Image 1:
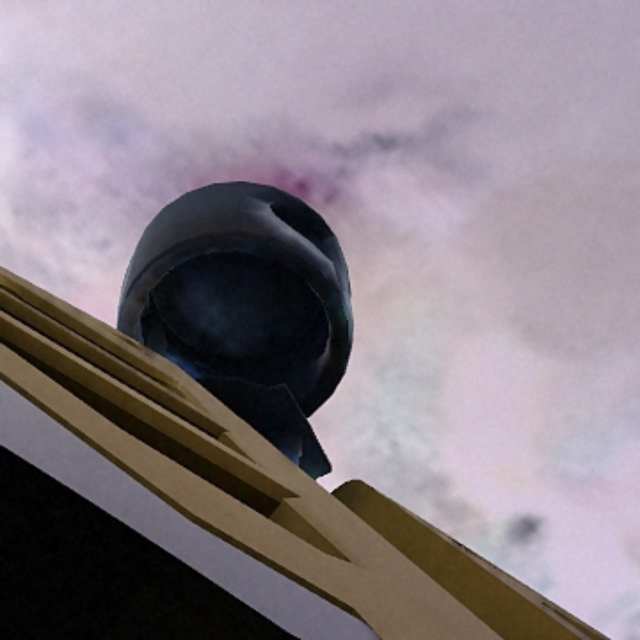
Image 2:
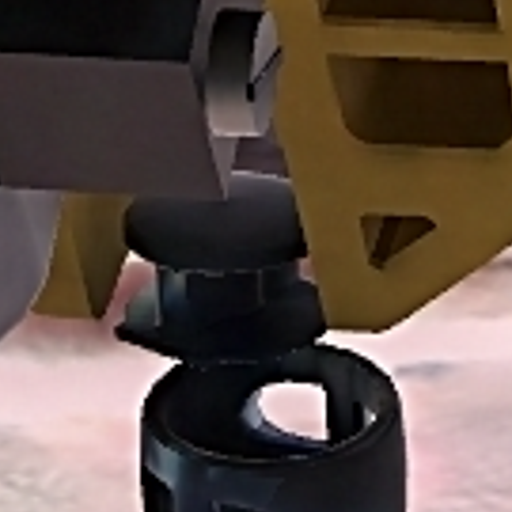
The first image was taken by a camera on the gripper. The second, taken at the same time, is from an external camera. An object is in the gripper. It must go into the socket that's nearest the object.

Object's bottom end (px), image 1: (224, 450)
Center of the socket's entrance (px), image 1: (232, 343)
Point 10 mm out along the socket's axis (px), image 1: (225, 421)
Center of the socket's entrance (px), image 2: (270, 401)
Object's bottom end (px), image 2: (229, 322)
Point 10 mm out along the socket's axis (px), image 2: (262, 261)
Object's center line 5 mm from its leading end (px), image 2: (227, 249)
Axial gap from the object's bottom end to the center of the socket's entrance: 1.5 mm
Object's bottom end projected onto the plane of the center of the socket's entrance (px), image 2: (230, 342)
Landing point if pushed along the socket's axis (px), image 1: (225, 439)
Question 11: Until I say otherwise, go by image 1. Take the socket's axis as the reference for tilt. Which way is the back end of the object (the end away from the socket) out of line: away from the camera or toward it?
Away from the camera
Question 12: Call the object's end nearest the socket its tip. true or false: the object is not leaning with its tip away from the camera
true
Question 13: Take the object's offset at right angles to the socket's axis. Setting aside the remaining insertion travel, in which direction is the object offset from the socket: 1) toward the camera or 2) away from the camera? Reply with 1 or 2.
2
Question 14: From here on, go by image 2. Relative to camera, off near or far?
Far
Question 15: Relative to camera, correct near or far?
Near
